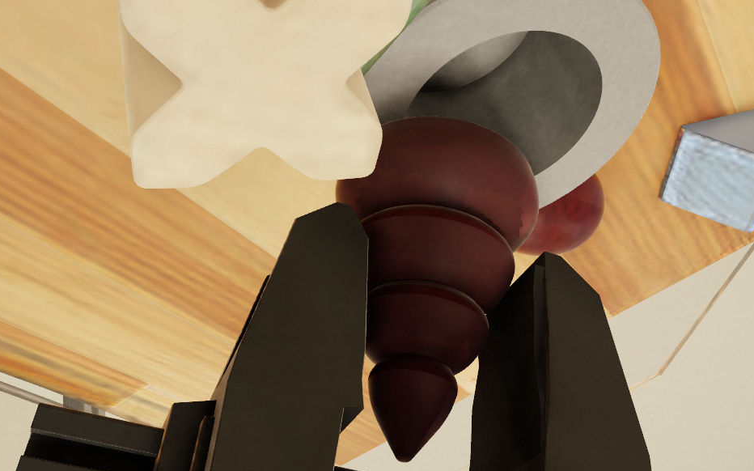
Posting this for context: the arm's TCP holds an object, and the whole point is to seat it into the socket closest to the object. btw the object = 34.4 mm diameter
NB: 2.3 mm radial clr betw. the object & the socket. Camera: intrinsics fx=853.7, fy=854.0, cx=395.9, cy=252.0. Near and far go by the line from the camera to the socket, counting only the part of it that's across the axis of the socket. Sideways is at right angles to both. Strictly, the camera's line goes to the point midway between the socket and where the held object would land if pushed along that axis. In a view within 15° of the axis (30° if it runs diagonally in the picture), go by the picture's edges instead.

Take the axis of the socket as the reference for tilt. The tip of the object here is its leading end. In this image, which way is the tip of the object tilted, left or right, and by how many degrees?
Right, 24 degrees
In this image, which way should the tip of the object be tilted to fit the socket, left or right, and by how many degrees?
Left, 24 degrees
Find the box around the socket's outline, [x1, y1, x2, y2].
[400, 30, 601, 194]
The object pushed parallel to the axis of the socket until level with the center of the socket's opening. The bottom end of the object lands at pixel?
x=426, y=133
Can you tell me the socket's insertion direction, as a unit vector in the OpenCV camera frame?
[-0.27, -0.76, 0.59]
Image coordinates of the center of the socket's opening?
x=502, y=119
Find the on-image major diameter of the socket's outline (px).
217
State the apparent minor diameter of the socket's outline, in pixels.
143
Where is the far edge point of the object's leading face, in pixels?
x=465, y=214
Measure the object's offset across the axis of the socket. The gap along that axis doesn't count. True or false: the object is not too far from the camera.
True
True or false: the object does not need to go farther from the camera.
False
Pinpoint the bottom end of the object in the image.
x=440, y=166
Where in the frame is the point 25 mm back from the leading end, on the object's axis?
x=424, y=292
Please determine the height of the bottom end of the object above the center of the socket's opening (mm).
9
